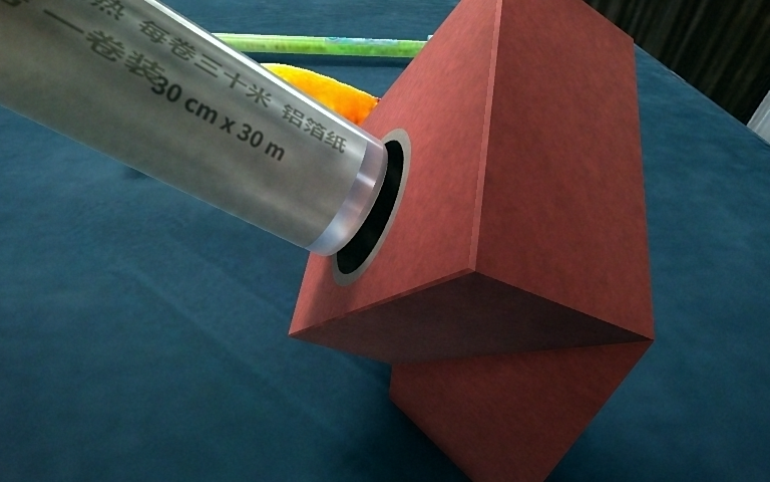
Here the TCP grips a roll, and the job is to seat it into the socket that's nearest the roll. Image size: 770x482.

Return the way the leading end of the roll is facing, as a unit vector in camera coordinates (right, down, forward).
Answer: [0.82, 0.43, 0.39]
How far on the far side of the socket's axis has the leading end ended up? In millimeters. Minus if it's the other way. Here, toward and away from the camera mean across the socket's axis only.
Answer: +4
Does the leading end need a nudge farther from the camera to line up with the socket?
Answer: no
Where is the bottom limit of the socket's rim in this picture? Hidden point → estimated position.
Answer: (340, 271)
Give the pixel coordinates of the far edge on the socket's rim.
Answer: (349, 199)
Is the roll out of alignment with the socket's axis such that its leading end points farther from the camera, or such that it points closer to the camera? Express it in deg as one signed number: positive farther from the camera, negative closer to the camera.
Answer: +1.4
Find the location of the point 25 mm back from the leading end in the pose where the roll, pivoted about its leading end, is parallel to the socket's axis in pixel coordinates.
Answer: (274, 168)
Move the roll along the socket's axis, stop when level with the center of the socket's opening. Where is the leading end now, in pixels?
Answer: (363, 204)
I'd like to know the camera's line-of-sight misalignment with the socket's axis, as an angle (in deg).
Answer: 72.5
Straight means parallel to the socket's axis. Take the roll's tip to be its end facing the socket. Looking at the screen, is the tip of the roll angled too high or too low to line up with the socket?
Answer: Too low
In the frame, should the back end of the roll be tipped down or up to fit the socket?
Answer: down
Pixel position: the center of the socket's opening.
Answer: (366, 206)
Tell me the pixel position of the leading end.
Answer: (354, 201)
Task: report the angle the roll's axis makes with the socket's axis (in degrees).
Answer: 6.5
